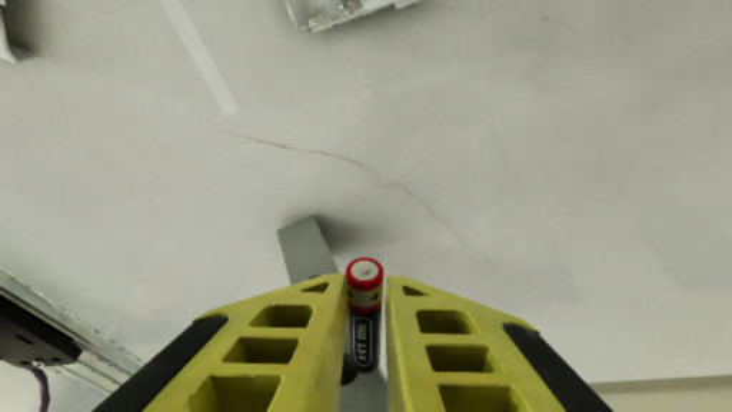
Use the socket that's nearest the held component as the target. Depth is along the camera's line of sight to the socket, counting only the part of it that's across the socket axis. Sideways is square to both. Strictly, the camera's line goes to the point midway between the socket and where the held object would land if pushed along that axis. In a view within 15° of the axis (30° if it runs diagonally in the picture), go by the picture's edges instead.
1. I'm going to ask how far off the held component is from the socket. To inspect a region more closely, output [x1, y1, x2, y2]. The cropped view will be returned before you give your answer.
[290, 260, 440, 410]
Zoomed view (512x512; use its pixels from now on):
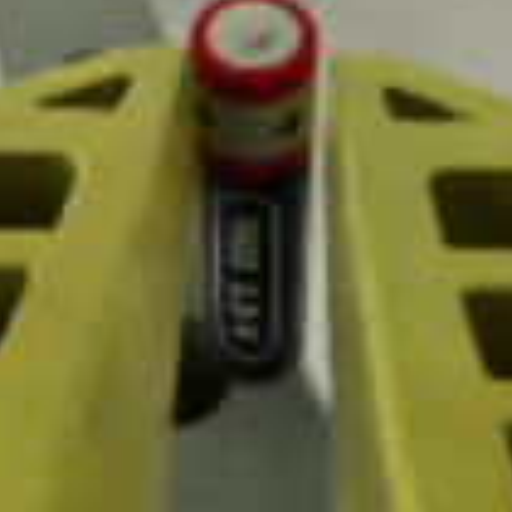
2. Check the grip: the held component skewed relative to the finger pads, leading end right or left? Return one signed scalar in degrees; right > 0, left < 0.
0
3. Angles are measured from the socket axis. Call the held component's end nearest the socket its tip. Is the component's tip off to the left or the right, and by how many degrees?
The left, 15°
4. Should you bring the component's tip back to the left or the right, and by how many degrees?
The right, 15°
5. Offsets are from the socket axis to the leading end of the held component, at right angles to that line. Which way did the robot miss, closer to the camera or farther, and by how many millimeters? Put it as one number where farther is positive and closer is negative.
-5.3 mm
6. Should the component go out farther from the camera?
Yes
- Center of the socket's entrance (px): (182, 370)
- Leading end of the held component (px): (254, 340)
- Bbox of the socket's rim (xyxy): [131, 317, 234, 427]
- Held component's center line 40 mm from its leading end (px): (253, 63)
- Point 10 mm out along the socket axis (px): (153, 326)
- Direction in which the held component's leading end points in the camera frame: [0.00, 0.81, 0.58]
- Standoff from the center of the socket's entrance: 5.7 mm
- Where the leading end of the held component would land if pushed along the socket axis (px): (268, 365)
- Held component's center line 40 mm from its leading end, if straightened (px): (126, 109)
